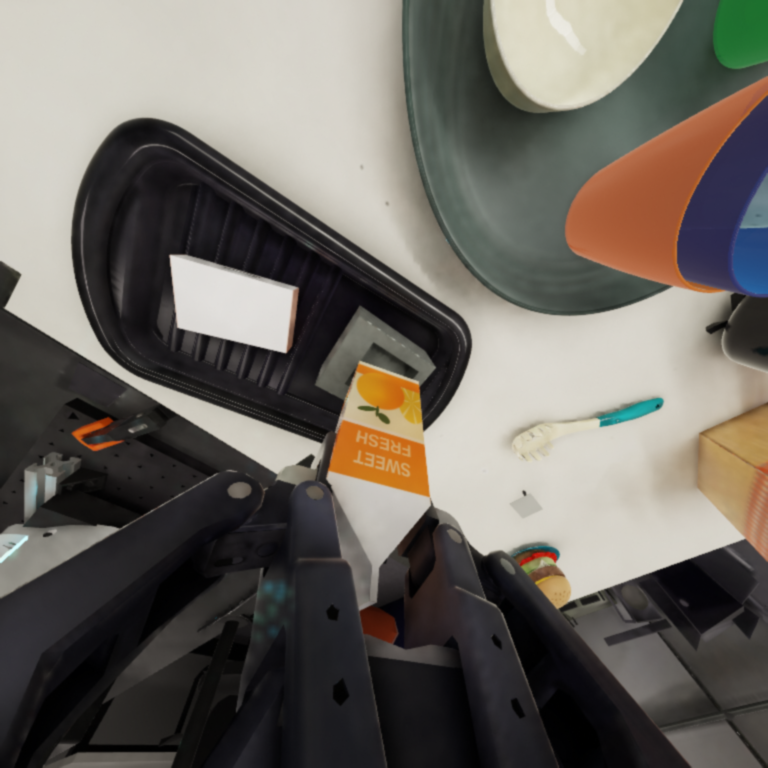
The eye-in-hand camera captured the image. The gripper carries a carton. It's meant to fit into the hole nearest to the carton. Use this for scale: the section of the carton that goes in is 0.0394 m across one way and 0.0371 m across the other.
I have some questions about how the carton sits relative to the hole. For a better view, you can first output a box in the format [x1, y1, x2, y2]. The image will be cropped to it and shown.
[230, 260, 630, 660]
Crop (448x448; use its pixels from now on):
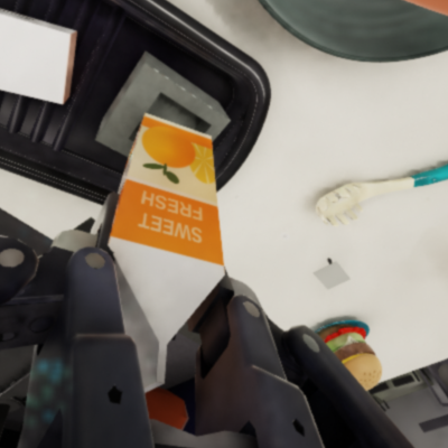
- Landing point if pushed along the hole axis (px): (165, 132)
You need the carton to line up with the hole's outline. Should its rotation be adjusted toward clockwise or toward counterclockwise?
It should be adjusted toward clockwise.
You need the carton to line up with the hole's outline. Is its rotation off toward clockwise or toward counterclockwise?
It's off toward counterclockwise.
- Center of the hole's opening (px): (169, 132)
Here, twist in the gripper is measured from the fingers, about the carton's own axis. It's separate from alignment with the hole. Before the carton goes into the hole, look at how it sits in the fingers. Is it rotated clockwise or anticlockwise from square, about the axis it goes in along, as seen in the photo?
It's rotated anticlockwise from square.
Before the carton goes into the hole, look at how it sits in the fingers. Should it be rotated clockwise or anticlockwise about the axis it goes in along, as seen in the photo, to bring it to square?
It should be rotated clockwise.
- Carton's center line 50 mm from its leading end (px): (158, 221)
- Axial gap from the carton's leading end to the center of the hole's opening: 20.2 mm
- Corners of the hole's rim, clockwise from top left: (160, 92), (211, 125), (177, 166), (127, 138)
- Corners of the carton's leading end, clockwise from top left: (145, 112), (211, 136), (186, 178), (127, 159)
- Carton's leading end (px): (167, 148)
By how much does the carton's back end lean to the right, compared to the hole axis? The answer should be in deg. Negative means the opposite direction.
-9
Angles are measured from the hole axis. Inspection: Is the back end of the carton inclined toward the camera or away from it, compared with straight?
The back end is inclined 8° away from the camera.
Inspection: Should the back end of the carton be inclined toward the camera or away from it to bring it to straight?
The back end should be inclined 8° toward the camera.
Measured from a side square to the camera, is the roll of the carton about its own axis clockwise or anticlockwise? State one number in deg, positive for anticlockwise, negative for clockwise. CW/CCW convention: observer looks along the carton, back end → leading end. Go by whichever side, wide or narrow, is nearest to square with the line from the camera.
-15
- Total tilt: 12°
